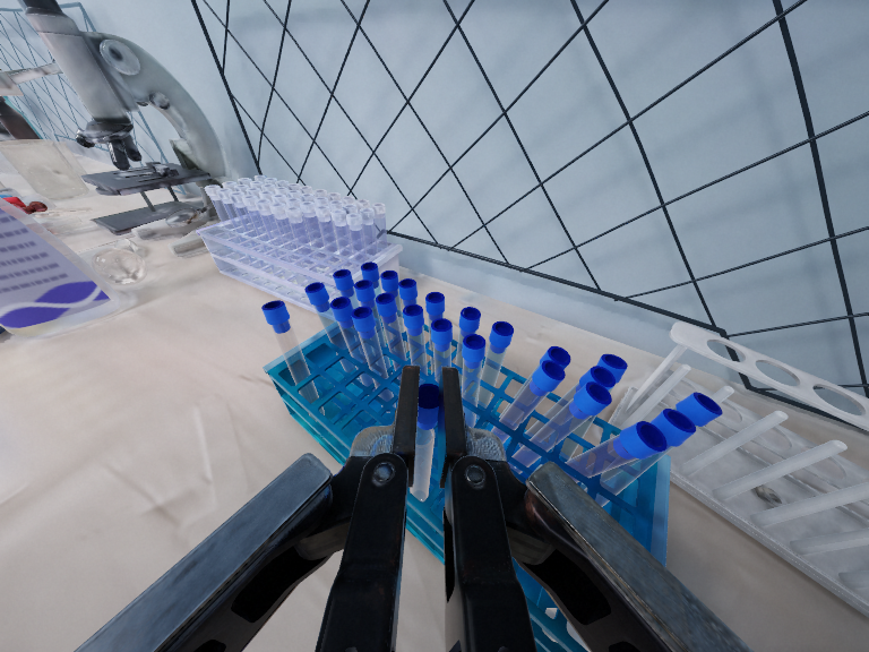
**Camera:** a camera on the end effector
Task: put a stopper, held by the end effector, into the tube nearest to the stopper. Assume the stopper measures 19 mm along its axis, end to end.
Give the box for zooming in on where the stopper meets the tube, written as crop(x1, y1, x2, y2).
crop(360, 360, 480, 480)
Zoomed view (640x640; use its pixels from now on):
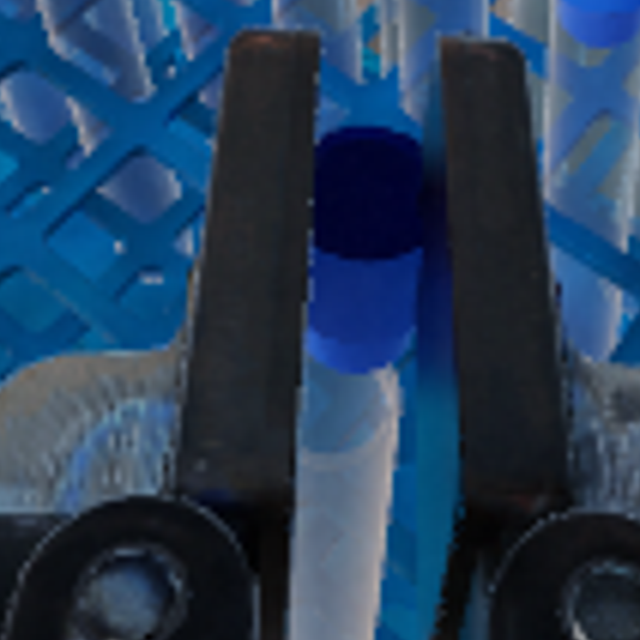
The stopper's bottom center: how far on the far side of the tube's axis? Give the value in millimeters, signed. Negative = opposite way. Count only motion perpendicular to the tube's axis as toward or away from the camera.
5.0
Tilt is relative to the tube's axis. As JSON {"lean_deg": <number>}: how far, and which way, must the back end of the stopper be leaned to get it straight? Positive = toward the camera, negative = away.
{"lean_deg": 4}
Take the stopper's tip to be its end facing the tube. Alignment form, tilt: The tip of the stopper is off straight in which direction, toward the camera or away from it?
The tip is off straight by 4° toward the camera.
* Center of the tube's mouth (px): (331, 395)
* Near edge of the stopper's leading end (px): (353, 380)
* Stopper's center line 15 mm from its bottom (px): (364, 219)
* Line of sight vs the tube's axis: 26 deg
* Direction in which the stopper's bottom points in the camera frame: [-0.06, 0.79, 0.61]
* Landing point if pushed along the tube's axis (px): (355, 340)
